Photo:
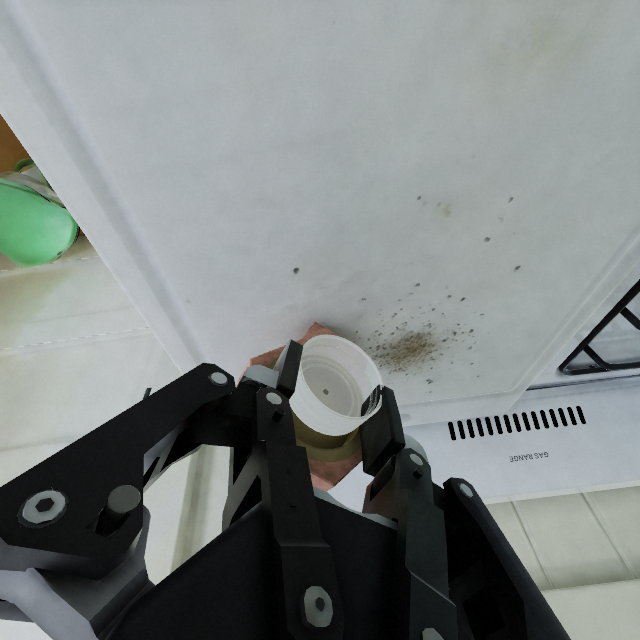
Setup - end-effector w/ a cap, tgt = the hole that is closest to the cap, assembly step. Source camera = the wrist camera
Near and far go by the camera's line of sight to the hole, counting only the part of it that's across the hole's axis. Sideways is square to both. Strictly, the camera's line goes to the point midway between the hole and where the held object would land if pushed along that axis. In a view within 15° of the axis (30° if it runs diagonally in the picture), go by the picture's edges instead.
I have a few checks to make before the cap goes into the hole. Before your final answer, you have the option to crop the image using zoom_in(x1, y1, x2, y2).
zoom_in(220, 350, 380, 510)
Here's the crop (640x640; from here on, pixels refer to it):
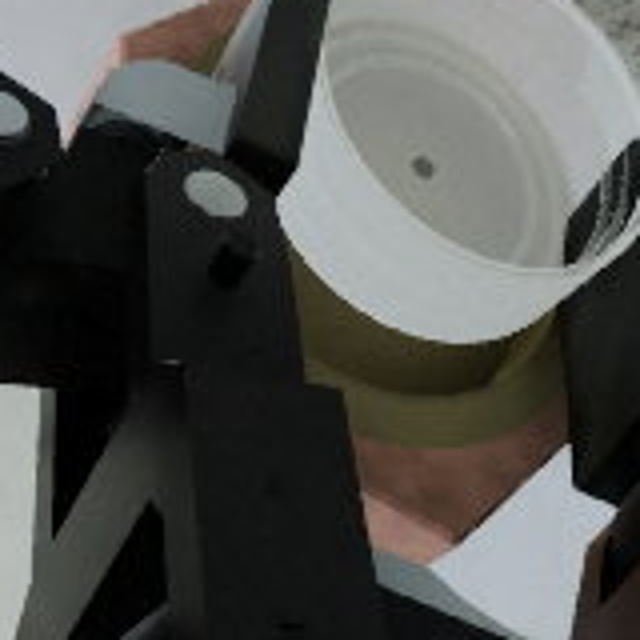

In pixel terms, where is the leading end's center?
(420, 171)

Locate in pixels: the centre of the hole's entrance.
(395, 197)

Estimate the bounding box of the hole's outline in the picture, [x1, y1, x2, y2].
[210, 32, 564, 397]

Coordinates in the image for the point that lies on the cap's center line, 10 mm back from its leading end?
(459, 129)

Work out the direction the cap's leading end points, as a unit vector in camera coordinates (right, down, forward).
[-0.45, 0.63, 0.63]

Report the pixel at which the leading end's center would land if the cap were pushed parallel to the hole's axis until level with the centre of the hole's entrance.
(405, 186)

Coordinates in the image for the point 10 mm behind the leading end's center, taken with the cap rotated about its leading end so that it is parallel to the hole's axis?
(459, 129)

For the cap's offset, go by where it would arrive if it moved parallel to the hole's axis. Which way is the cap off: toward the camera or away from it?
Away from the camera, 2.3 mm.

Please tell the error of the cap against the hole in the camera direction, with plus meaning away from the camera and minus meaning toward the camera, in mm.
+2.3 mm
